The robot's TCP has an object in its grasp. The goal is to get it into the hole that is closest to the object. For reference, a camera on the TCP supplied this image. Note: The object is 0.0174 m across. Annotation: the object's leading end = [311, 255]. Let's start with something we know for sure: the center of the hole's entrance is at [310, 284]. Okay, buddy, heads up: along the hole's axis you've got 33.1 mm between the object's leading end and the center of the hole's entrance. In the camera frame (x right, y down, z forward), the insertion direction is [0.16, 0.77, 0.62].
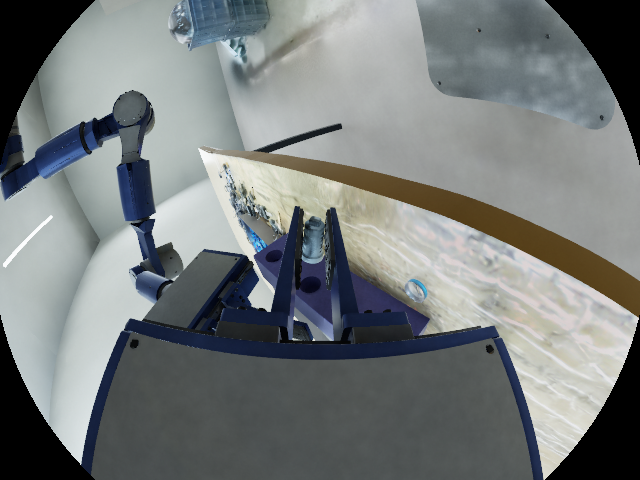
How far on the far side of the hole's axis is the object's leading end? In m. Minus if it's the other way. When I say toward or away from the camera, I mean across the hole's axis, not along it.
-0.002
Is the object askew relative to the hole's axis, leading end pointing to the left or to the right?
left
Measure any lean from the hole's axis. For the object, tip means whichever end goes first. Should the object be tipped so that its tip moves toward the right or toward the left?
Its tip should move toward the right.
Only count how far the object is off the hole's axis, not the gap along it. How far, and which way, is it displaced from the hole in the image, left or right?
7 mm right
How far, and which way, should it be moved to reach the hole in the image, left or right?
7 mm left
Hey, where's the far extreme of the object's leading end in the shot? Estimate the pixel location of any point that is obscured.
[309, 248]
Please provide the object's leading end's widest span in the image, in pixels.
23 px
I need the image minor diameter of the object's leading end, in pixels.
16 px
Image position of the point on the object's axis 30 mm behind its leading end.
[314, 223]
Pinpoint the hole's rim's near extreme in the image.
[312, 292]
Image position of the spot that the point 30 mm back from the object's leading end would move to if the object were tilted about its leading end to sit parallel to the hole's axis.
[303, 223]
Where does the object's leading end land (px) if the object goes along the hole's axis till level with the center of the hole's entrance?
[319, 283]
